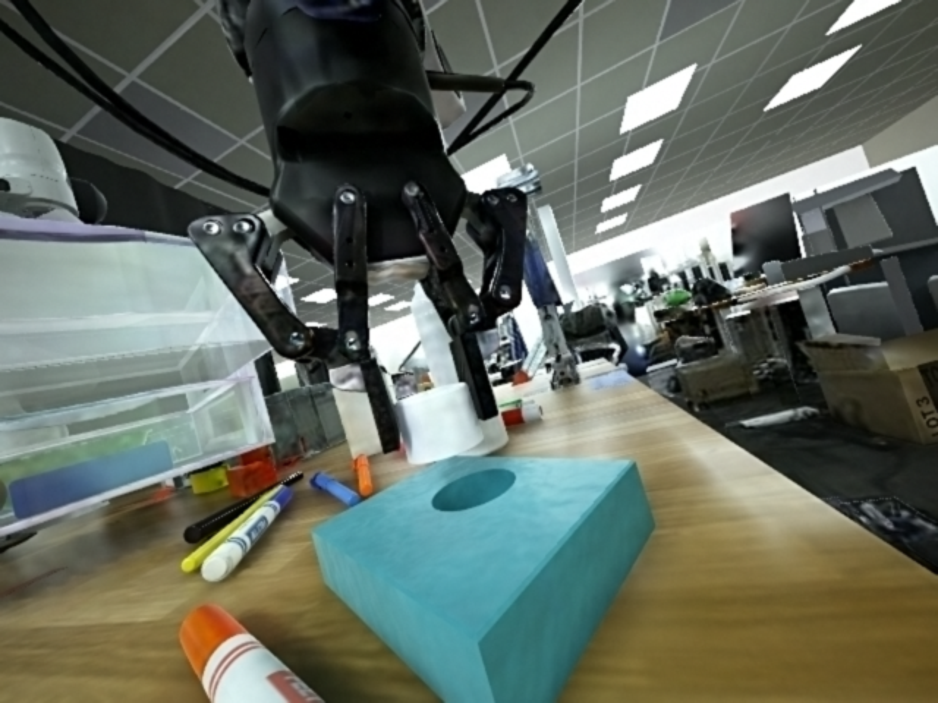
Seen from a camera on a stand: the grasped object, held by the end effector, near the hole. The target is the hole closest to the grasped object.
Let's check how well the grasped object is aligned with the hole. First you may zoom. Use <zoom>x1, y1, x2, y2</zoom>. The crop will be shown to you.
<zoom>350, 340, 540, 530</zoom>
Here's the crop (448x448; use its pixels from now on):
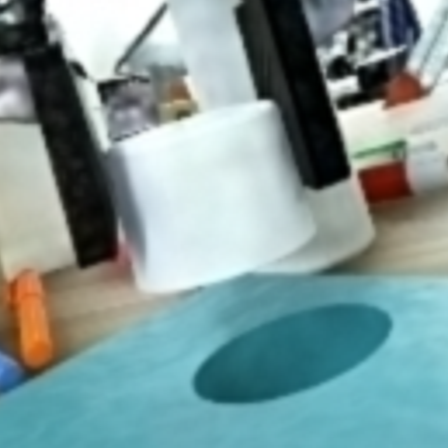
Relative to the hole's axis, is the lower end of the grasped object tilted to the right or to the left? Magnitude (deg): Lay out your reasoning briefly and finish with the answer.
Lower end at (227, 255)
20 mm back along its center line: (198, 152)
If it were straight, that would be at (197, 153)
The difference has a component of 1.2 px to the right
At about 5.38 px/mm, that's 1.2 / 5.38 = 0.2 mm
Its back end leans asin(0.2 / 20) = 1° that way, so its lower end points to the left
Final answer: Left, 1°
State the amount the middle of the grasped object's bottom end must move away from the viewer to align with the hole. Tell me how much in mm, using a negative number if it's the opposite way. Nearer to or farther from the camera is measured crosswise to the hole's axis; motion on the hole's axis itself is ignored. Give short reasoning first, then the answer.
Lower end at (227, 255), hole at (292, 348)
Gap along the axis ≈ 17.4 mm
Pushed straight in, it lands at (254, 345)
Its miss has a component of 15.3 px away from the viewer
Scale that way ≈ 1.97 px/mm
Offset = 15.3 / 1.97 = 7.8 mm
Final answer: -7.8
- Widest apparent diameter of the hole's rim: 210 px
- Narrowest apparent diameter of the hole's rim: 77 px
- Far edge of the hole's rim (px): (280, 317)
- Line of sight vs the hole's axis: 70°
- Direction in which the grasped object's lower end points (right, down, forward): [0.28, 0.96, -0.05]
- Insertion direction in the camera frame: [0.29, 0.96, -0.04]
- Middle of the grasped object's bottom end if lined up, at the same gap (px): (264, 254)
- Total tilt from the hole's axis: 1°
